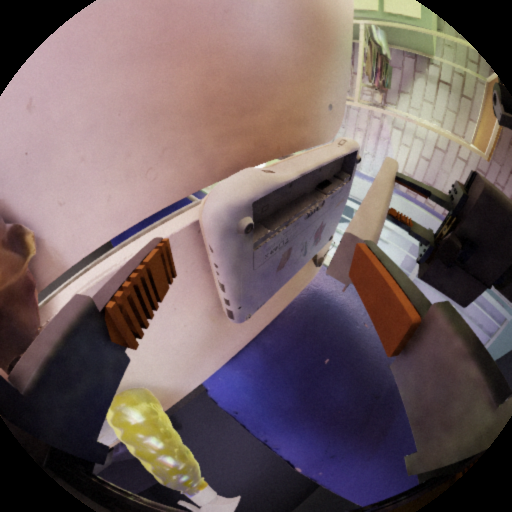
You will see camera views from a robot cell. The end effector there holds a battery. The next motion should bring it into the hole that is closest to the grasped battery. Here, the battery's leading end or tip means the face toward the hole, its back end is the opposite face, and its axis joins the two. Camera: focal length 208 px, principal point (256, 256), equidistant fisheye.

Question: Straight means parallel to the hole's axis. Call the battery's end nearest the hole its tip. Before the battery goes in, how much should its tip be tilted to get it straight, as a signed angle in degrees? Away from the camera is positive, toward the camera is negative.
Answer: +8°
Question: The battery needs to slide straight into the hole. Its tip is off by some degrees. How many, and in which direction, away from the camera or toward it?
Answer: 8 degrees, toward the camera.
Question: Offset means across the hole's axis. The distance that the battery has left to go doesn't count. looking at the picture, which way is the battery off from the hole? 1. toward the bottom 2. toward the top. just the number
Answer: 2
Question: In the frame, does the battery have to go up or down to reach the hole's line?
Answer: It has to go down in the frame.
